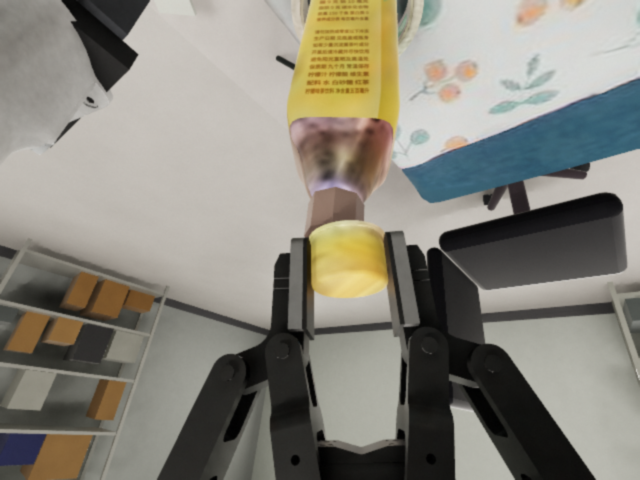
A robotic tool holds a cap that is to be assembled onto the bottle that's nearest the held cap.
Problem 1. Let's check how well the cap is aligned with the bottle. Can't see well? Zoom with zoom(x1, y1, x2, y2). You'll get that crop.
zoom(290, 170, 450, 330)
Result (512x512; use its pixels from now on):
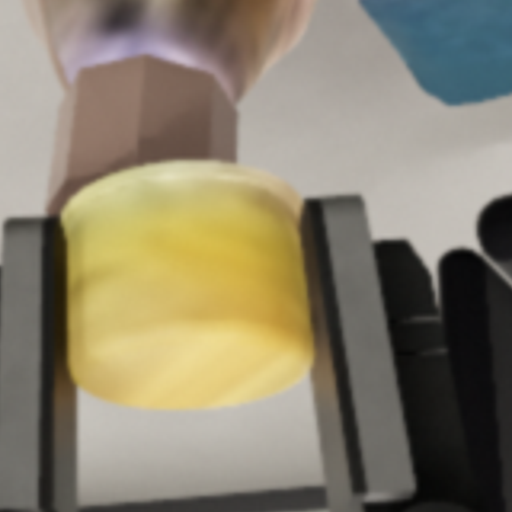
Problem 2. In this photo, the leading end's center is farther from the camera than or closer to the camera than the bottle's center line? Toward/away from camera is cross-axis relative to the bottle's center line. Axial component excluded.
closer
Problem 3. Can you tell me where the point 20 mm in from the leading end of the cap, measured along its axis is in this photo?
(191, 361)
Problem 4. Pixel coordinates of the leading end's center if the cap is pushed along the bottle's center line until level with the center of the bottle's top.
(182, 197)
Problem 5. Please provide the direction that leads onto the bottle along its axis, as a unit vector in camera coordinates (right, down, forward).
[0.10, -0.88, 0.47]
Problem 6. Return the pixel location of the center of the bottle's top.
(137, 216)
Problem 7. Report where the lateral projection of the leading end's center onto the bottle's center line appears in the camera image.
(135, 238)
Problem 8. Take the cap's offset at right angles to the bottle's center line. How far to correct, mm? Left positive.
6.0 mm
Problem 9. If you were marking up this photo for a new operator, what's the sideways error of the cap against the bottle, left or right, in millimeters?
Right, 6.0 mm
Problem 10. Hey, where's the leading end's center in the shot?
(181, 219)
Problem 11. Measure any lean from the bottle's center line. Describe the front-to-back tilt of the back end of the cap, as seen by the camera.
Leaning away from the camera
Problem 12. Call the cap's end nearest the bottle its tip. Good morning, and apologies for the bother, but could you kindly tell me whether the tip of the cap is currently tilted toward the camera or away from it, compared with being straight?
Toward
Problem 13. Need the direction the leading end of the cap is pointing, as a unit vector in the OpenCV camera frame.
[-0.03, -0.89, 0.45]
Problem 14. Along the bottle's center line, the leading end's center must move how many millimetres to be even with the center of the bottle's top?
3.5 mm
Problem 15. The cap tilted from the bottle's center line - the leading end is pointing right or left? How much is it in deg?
left, 7.3°
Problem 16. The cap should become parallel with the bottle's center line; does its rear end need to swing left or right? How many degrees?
left, 7.3°
